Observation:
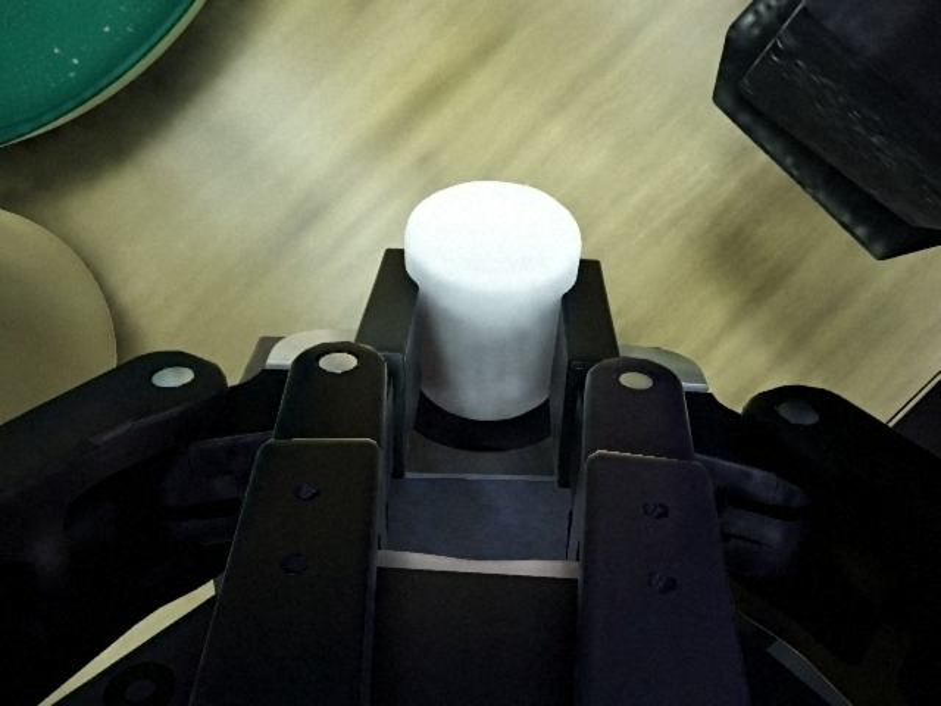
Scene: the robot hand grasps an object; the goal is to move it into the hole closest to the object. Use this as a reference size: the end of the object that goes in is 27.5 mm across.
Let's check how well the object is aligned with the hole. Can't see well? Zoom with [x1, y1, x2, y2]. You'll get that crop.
[260, 160, 660, 560]
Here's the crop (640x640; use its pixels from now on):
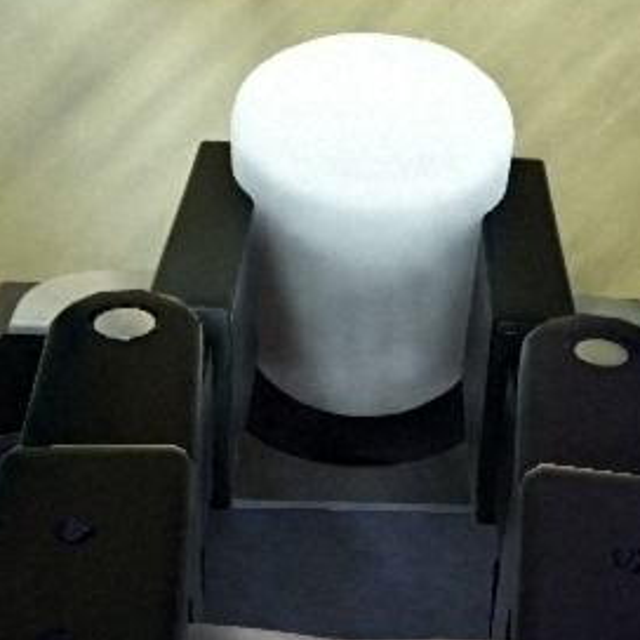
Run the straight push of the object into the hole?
Not yet. Tilt the object's tail end 16 deg away from the camera, pivoting on its leading end. Move the object 4.6 mm towards the camera. Then guide it straight in.
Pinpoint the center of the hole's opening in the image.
(356, 389)
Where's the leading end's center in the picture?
(360, 336)
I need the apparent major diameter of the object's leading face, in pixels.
231
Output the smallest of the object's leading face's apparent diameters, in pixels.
164
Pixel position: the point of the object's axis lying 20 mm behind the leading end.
(368, 201)
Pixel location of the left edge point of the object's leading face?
(245, 330)
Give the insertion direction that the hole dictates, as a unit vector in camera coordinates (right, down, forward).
[-0.03, 0.88, 0.48]
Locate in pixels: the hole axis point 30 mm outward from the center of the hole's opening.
(368, 139)
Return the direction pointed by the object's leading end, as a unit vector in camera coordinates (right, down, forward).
[-0.02, 0.71, 0.70]
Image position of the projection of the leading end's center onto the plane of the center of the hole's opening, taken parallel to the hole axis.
(359, 368)
